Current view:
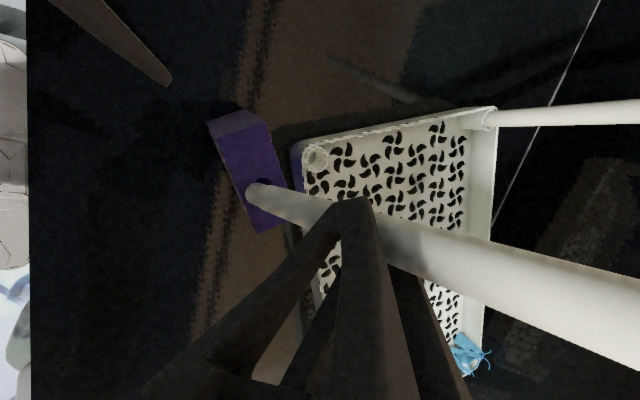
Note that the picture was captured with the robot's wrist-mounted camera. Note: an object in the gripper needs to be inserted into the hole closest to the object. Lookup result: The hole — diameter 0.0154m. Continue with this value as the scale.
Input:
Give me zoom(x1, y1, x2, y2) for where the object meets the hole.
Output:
zoom(220, 150, 320, 250)
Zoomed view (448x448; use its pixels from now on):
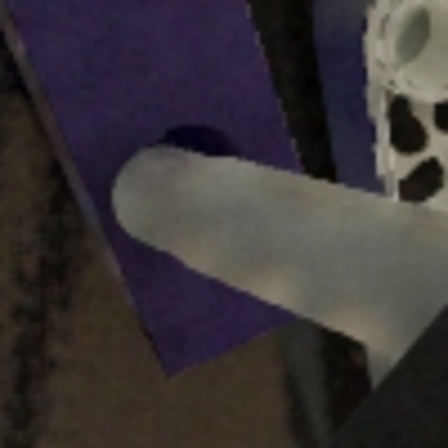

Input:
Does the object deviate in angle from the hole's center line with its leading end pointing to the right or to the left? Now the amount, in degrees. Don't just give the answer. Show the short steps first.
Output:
Leading end at [156, 194]
50 mm back along its center line: [371, 267]
If it were straight, that would be at [279, 378]
The difference has a component of 104.6 px to the right
At about 9.7 px/mm, that's 104.6 / 9.7 = 10.8 mm
Its back end leans asin(10.8 / 50) = 12° that way, so its leading end points to the left
Final answer: 12° left

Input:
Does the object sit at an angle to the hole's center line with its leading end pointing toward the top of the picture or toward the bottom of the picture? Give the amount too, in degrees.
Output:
10° down

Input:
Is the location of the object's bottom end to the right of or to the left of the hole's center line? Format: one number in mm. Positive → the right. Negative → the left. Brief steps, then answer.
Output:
Leading end at [156, 194], hole at [190, 176]
Gap along the axis ≈ 12.2 mm
Pushed straight in, it lands at [135, 161]
Its miss has a component of 53.6 px to the left
Scale that way ≈ 7.25 px/mm
Offset = 53.6 / 7.25 = 7.4 mm
Final answer: -7.4
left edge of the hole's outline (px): [135, 185]
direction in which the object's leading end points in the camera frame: [-0.60, -0.16, 0.78]
